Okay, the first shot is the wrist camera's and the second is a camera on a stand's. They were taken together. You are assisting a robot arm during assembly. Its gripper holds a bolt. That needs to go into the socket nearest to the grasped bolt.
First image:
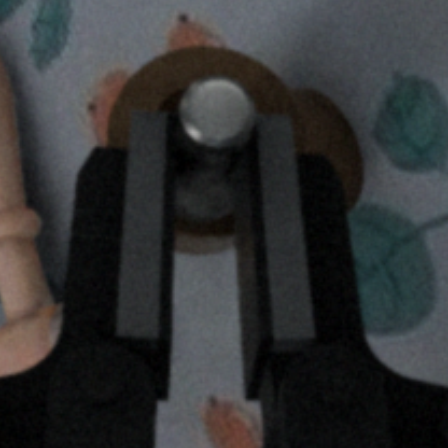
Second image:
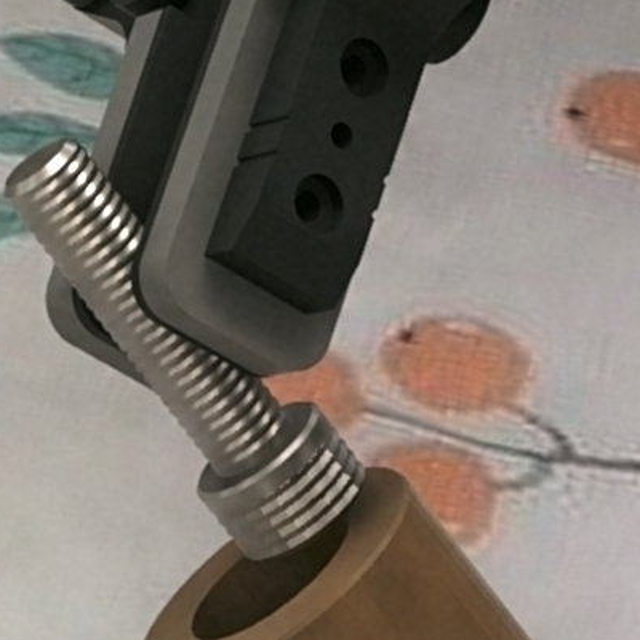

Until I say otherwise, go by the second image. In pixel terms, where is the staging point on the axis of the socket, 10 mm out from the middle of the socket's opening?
(214, 505)

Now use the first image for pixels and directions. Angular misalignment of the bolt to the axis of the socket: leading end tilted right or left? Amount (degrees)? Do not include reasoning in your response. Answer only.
1 deg right

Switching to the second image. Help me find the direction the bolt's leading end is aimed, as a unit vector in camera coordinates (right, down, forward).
[0.59, 0.74, 0.30]

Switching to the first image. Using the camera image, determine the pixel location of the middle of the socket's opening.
(207, 138)

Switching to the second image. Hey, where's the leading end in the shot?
(308, 517)

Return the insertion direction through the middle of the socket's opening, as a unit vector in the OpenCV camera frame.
[0.60, 0.74, 0.29]

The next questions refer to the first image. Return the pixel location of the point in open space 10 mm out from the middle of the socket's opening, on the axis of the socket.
(211, 126)

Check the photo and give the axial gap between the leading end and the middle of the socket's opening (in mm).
1.5

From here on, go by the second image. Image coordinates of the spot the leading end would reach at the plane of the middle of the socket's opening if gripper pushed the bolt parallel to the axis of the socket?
(316, 527)

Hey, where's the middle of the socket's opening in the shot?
(269, 575)

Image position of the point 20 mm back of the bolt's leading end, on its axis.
(200, 376)

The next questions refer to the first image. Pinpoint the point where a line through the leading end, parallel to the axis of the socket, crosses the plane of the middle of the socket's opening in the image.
(199, 179)

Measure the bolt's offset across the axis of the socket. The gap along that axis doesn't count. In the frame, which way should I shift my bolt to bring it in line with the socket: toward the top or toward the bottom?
top

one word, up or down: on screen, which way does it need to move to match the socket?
up

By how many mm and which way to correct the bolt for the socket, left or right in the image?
1.2 mm right

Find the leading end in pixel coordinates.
(199, 178)

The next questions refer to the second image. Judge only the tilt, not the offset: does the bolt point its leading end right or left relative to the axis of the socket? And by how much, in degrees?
1 deg left

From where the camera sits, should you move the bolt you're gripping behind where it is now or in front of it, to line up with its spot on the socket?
In front

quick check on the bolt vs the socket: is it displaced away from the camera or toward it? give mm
away from the camera, 2.8 mm
